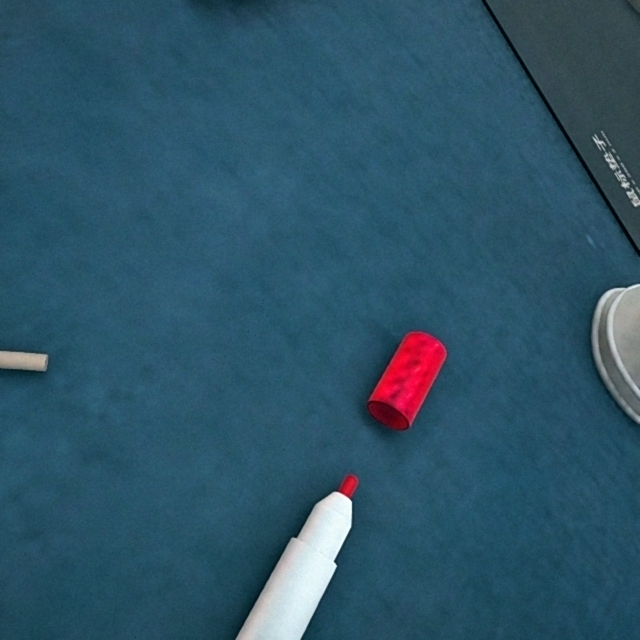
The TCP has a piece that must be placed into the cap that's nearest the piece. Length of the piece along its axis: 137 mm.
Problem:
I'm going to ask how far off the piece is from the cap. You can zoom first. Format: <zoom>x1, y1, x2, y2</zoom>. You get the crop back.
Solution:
<zoom>240, 350, 470, 580</zoom>
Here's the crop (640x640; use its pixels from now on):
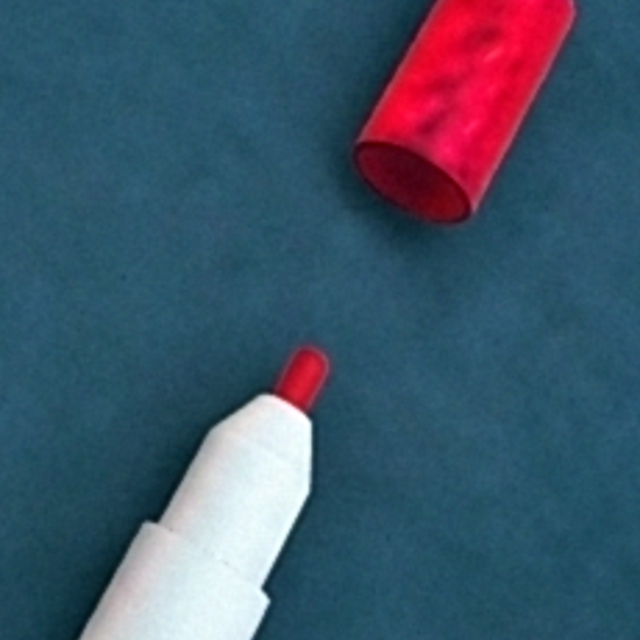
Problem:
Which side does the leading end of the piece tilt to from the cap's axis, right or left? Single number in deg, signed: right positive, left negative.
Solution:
-1
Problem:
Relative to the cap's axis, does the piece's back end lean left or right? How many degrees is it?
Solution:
right, 1°
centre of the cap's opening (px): (410, 184)
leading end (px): (316, 351)
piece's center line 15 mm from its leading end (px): (249, 478)
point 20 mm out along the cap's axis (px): (330, 330)
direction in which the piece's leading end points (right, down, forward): [0.49, -0.72, 0.49]
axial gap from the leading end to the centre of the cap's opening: 23 mm
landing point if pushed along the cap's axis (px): (409, 181)
